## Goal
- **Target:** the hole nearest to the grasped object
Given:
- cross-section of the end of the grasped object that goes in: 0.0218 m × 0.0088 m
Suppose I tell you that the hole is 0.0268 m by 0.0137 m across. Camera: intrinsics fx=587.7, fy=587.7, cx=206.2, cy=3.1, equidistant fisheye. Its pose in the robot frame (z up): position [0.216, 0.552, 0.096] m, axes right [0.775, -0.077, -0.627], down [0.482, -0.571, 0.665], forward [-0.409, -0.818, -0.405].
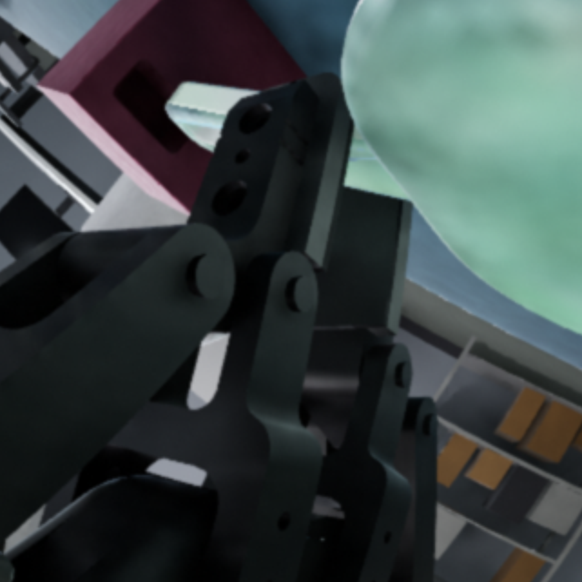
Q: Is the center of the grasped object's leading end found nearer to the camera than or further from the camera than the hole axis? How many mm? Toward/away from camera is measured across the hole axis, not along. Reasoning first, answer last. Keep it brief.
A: Leading end at [187, 115], hole at [158, 107]
Gap along the axis ≈ 5.2 mm
Pushed straight in, it lands at [178, 113]
Its miss has a component of 20.8 px further from the camera
Scale that way ≈ 3.22 px/mm
Offset = 20.8 / 3.22 = 6.5 mm
Final answer: 6.5 mm further
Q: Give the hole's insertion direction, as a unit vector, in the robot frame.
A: [-0.71, -0.71, 0.00]
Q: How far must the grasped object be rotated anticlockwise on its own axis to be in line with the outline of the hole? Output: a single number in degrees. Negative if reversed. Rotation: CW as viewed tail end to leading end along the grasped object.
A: -3
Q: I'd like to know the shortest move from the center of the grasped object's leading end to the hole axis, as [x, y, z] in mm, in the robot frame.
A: [-4.1, 4.1, 3.0]
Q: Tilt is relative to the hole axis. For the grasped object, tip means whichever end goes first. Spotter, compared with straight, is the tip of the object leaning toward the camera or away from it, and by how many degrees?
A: Toward the camera, 7°
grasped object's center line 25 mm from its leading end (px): [245, 128]
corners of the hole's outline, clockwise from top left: [143, 55], [203, 121], [173, 156], [109, 91]
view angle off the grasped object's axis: 35 degrees
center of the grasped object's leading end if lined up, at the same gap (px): [166, 109]
